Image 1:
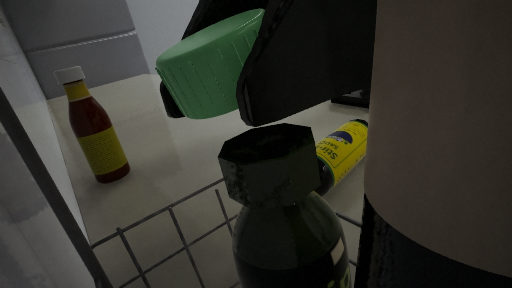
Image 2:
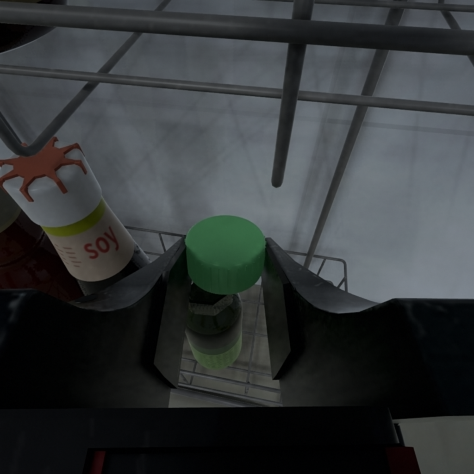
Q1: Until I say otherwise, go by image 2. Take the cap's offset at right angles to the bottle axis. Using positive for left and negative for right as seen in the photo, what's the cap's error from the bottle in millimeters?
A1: -10.2 mm
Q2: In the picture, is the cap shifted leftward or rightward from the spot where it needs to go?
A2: It's shifted rightward.
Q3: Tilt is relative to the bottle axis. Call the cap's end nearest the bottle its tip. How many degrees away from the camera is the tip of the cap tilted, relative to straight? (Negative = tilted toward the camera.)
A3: -13°
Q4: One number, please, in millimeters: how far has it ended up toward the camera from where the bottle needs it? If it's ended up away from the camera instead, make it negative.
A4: +3.2 mm
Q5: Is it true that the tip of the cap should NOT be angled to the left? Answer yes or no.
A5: yes
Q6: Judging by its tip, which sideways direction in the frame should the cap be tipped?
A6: Right
